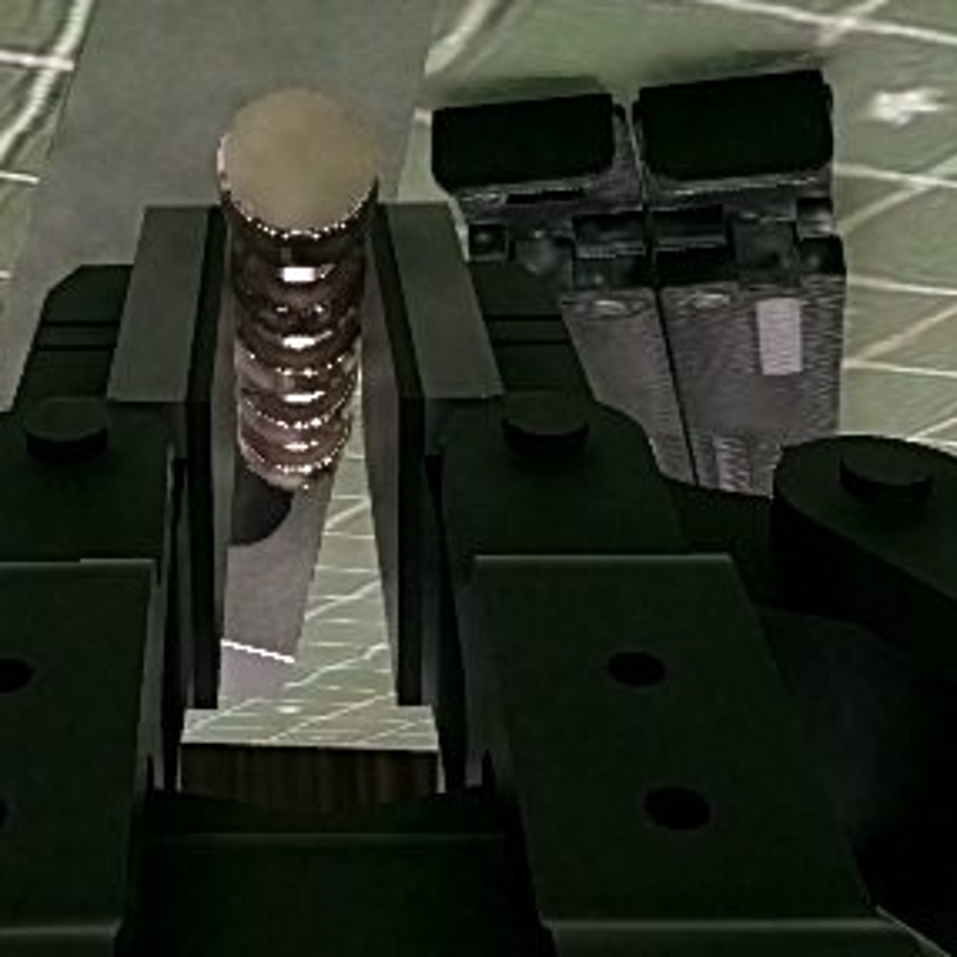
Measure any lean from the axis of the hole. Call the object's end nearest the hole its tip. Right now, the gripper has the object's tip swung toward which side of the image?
Right

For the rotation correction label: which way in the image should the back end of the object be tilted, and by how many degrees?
Right, 3°

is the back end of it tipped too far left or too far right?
left

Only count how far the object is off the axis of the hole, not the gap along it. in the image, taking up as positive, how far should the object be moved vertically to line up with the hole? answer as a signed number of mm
-3 mm

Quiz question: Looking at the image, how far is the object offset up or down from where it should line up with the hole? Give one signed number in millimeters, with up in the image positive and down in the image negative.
+3 mm

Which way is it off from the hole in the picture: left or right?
Right

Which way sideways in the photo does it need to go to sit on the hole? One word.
left
